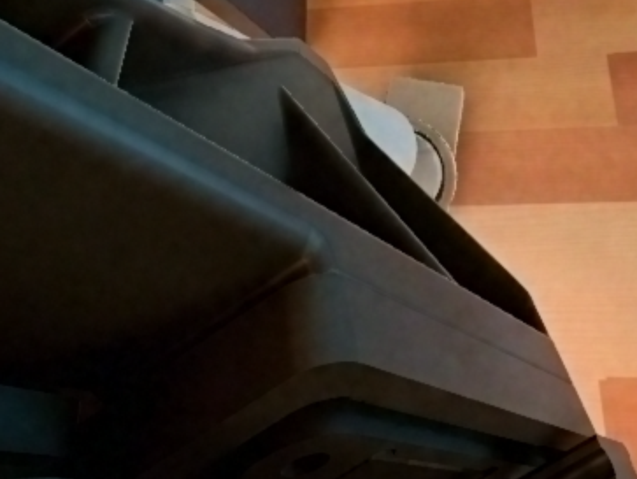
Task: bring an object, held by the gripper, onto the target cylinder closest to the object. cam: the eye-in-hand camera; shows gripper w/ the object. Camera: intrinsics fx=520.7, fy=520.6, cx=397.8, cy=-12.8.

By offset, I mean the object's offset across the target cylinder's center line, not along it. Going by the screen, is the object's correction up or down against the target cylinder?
The correction is down on the screen.
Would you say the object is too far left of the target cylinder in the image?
Yes
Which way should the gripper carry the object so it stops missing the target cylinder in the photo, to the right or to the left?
It should carry it to the right.
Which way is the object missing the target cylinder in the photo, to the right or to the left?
It's missing it to the left.
